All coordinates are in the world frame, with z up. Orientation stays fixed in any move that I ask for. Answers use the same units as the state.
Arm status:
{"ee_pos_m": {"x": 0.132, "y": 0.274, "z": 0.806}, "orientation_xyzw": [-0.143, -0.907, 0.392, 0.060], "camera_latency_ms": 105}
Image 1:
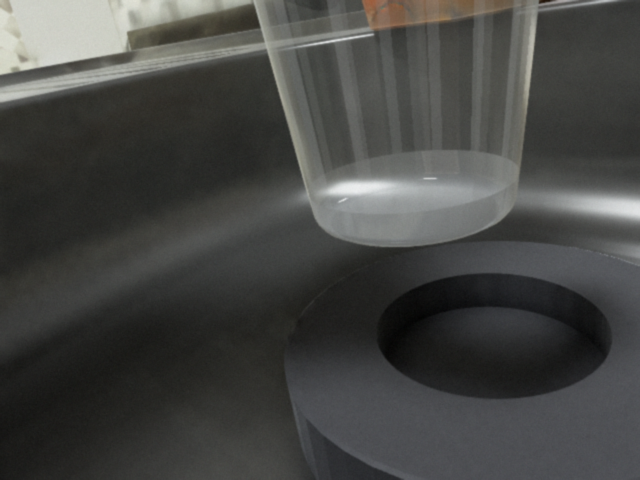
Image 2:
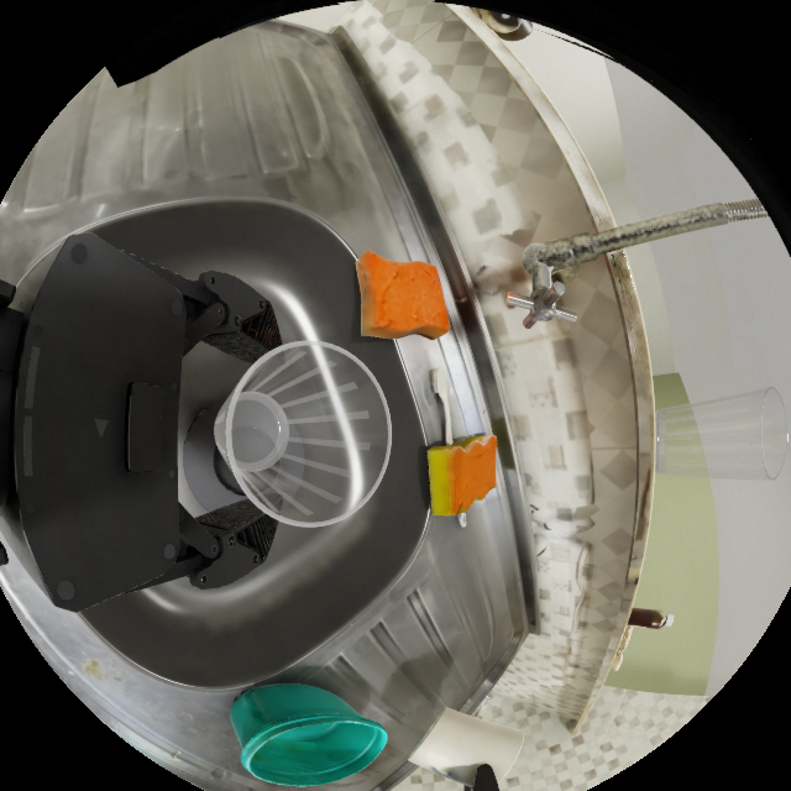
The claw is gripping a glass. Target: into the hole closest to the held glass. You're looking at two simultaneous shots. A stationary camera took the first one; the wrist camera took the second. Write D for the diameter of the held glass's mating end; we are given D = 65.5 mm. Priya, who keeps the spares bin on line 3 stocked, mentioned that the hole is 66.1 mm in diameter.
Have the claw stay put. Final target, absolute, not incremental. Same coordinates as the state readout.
{"x": 0.132, "y": 0.274, "z": 0.806}
